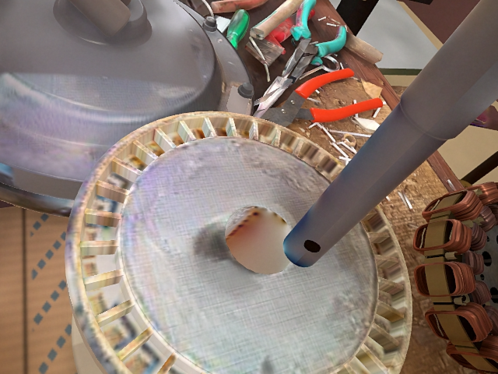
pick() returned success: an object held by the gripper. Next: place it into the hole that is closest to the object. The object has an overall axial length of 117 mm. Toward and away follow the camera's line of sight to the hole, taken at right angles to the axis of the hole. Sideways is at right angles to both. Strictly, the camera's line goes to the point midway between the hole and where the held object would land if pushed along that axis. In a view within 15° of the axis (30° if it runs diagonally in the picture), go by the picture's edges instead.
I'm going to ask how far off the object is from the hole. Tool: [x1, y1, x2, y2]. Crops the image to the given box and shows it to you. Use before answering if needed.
[190, 104, 460, 374]
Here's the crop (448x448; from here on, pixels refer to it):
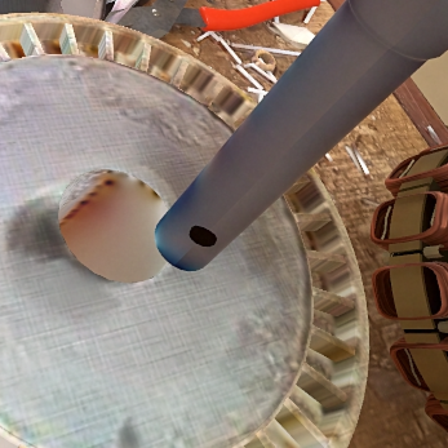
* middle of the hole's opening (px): (118, 223)
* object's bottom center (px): (182, 242)
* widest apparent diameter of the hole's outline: 127 px
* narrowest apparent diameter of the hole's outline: 102 px
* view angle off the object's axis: 39°
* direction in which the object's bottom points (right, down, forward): [-0.33, 0.58, 0.75]
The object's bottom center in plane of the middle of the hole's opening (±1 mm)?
yes
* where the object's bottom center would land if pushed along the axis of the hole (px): (182, 243)
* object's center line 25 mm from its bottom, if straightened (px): (240, 184)
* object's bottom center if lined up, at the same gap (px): (119, 222)
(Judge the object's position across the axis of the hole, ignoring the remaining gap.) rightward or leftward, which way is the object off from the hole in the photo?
rightward
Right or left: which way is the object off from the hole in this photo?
It's off to the right.
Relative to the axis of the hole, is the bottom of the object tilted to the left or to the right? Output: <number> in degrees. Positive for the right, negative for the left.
+1
